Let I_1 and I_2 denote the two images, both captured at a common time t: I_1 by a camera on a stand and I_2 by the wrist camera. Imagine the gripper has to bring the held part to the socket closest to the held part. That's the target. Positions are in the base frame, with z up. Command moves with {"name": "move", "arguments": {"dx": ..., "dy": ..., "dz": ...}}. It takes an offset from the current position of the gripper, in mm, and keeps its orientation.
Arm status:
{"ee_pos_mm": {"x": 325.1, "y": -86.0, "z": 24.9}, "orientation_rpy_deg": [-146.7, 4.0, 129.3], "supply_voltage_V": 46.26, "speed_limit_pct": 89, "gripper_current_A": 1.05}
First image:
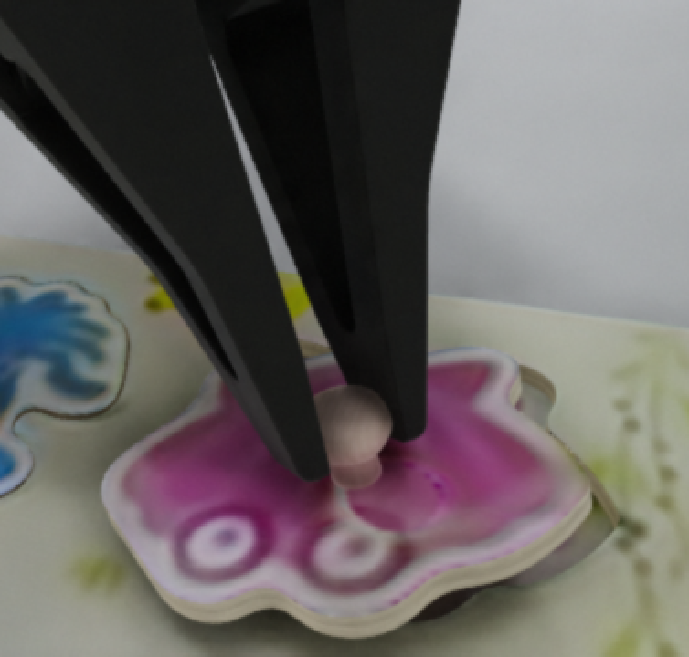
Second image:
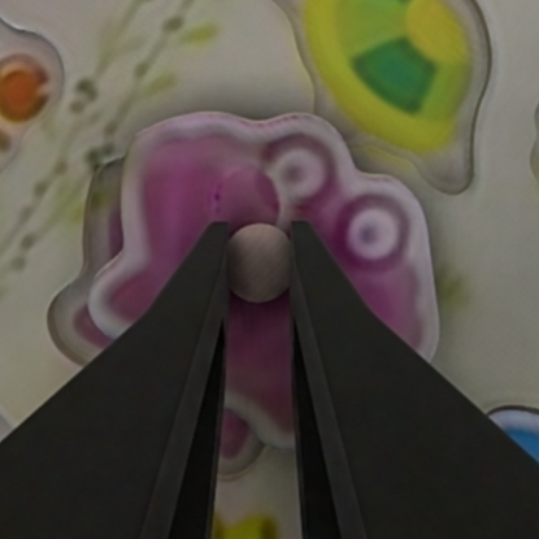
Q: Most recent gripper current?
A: 1.05 A
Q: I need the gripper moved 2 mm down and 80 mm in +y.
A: {"name": "move", "arguments": {"dx": 0.0, "dy": 80.0, "dz": -2.0}}
